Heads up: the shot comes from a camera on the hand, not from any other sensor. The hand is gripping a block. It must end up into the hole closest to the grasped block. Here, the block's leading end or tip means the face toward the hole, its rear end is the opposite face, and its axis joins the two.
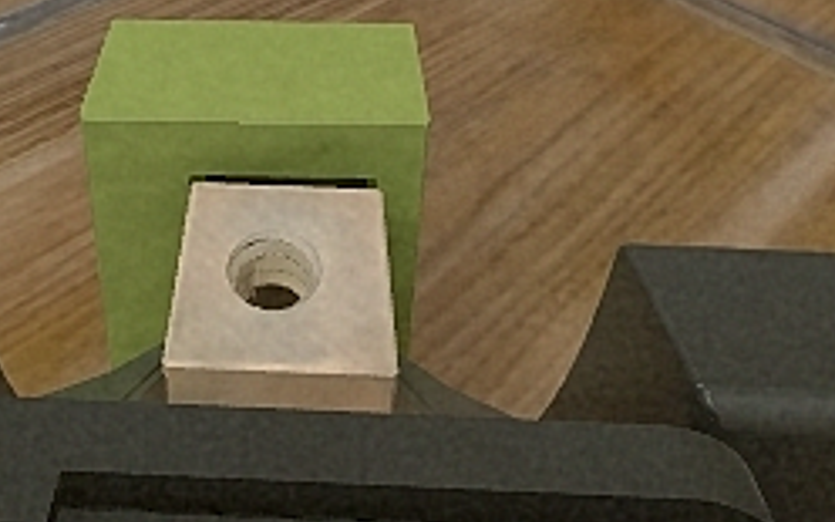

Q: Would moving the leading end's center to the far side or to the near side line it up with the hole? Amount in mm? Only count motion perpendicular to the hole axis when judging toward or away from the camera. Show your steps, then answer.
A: Leading end at [282, 317], hole at [283, 310]
Gap along the axis ≈ 5.7 mm
Pushed straight in, it lands at [283, 288]
Its miss has a component of 22.1 px to the near side
Scale that way ≈ 3.98 px/mm
Offset = 22.1 / 3.98 = 5.6 mm
=> 5.6 mm to the far side

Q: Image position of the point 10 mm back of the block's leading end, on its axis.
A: [280, 374]

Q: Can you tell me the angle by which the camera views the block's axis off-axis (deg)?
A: 53
